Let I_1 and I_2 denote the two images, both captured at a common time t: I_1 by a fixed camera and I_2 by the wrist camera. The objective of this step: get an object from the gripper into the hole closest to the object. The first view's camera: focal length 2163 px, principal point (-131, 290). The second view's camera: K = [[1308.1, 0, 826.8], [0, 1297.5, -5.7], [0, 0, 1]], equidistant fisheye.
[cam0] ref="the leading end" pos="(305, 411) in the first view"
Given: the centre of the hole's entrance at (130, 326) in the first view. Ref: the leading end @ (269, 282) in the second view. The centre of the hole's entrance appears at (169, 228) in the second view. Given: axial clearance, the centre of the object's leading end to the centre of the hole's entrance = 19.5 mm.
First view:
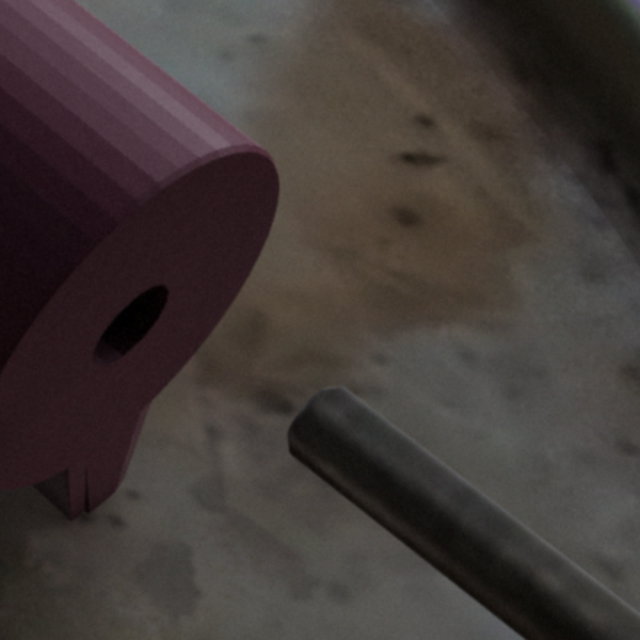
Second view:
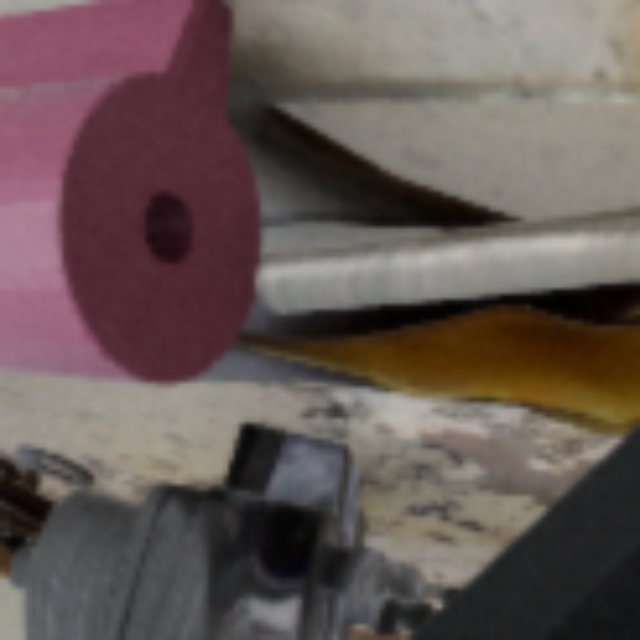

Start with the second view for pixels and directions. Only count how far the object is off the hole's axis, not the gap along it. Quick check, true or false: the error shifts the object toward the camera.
True
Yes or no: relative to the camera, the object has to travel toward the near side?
No
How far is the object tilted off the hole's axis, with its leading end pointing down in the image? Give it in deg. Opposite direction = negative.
3
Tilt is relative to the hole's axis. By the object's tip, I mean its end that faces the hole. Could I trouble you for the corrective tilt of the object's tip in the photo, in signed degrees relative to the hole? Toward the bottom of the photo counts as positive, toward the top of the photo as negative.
-3°
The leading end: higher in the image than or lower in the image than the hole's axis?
lower
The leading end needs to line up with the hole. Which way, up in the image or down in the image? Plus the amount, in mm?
up, 7.0 mm
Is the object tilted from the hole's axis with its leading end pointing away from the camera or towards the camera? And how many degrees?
away, 1°
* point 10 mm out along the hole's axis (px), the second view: (225, 227)
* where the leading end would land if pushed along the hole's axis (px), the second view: (154, 282)
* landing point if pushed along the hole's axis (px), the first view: (144, 274)
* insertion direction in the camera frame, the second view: [-0.97, 0.11, 0.23]
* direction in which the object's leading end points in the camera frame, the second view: [-0.96, 0.17, 0.24]
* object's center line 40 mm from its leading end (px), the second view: (559, 256)
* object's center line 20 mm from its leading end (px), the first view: (489, 563)
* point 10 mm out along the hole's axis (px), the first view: (208, 393)
